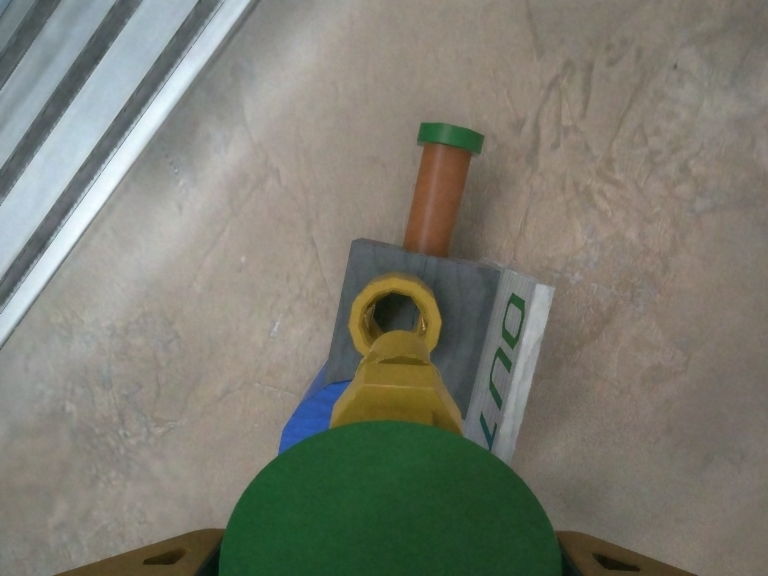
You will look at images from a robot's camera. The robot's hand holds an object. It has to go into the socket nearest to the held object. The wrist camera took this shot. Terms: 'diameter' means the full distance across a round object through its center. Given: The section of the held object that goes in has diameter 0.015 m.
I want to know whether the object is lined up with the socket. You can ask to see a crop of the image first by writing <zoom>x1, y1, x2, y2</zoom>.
<zoom>250, 220, 540, 510</zoom>
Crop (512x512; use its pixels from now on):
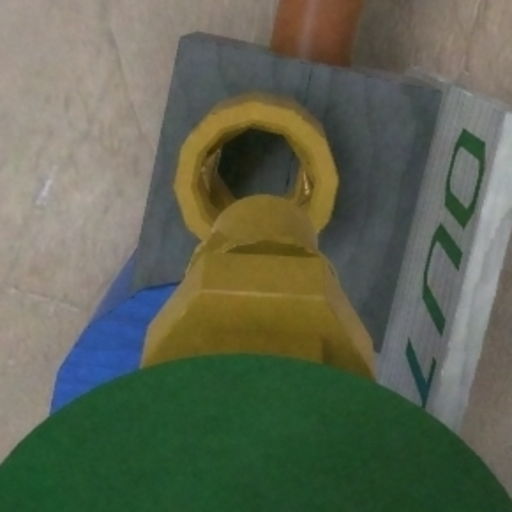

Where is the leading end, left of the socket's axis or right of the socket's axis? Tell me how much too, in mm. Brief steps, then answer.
Leading end at (264,232), socket at (255,183)
Gap along the axis ≈ 35.4 mm
Pushed straight in, it lands at (268,185)
Its miss has a component of 12.5 px right
Scale that way ≈ 5.55 px/mm
Offset = 12.5 / 5.55 = 2.3 mm
Answer: right, 2.3 mm

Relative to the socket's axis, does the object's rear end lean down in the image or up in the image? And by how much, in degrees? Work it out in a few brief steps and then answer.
Leading end at (264,232)
30 mm back along its center line: (257,382)
If it were straight, that would be at (258,297)
The difference has a component of 91.2 px down in the image
At about 8.53 px/mm, that's 91.2 / 8.53 = 10.7 mm
Its rear end leans asin(10.7 / 30) = 21° that way, so its leading end points up in the image
Answer: down, 21 deg

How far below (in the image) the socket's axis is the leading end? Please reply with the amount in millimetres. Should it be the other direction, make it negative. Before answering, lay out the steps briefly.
Leading end at (264,232), socket at (255,183)
Gap along the axis ≈ 35.4 mm
Pushed straight in, it lands at (268,185)
Its miss has a component of 1.6 px down in the image
Scale that way ≈ 5.46 px/mm
Offset = 1.6 / 5.46 = 0.3 mm
Answer: 0.3

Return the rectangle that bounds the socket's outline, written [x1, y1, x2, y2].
[195, 123, 316, 243]

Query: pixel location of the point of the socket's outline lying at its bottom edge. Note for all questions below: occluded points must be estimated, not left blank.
(255,243)

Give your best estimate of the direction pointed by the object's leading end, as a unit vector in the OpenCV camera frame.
[0.05, -0.47, 0.88]
